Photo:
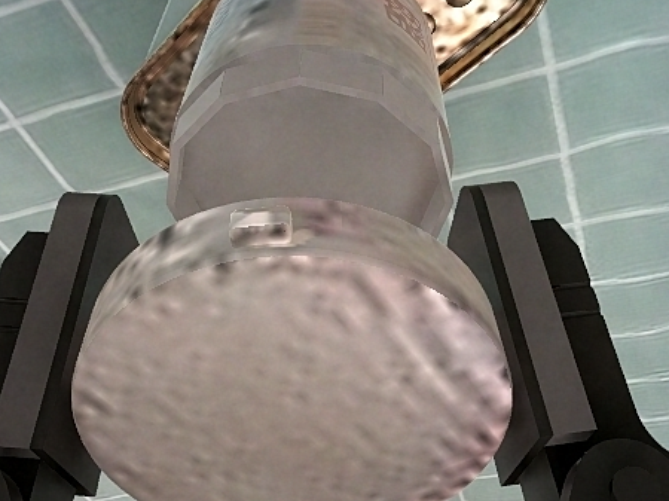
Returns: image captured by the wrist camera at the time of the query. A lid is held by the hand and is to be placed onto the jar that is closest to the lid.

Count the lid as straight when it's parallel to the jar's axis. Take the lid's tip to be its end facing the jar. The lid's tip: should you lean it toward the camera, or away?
toward
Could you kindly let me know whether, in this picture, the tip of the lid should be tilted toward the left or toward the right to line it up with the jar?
The tip should be tilted toward the right.
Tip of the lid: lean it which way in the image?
Right
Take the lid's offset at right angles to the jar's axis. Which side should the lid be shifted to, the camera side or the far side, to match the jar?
The far side, 2.5 mm.
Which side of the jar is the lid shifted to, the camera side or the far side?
The camera side, 2.5 mm.
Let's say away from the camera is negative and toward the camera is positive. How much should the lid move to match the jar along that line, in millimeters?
-2.5 mm
